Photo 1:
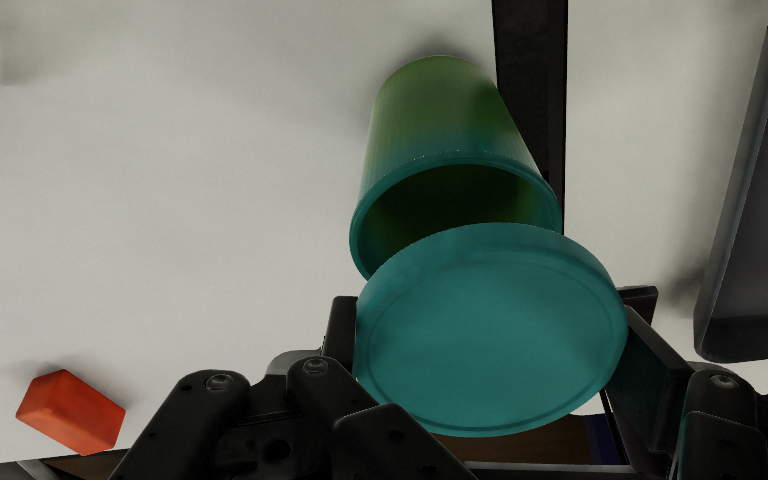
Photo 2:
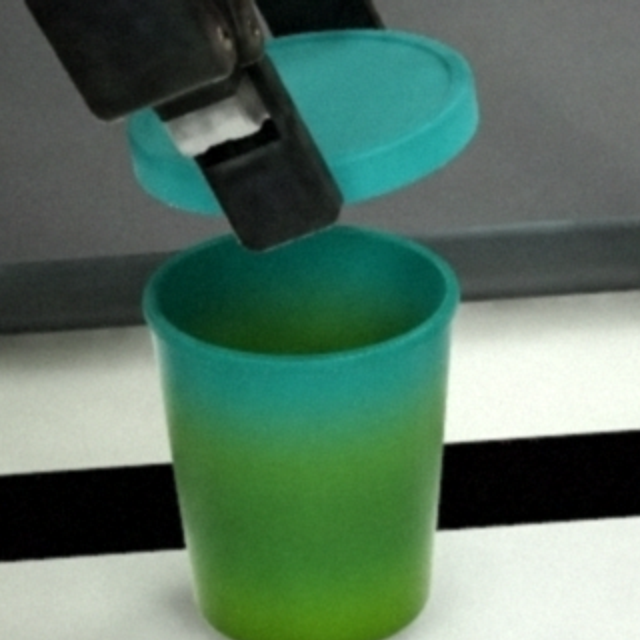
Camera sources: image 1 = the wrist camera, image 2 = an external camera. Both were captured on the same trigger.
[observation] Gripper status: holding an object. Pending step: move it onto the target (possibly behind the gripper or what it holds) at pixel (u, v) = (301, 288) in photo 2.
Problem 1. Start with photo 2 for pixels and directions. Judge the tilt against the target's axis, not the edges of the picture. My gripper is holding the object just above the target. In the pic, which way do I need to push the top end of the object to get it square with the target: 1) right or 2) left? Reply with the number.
1
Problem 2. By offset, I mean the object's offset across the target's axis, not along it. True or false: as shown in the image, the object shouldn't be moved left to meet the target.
False
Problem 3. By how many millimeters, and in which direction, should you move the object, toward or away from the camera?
4.1 mm toward the camera
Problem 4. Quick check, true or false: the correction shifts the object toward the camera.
True
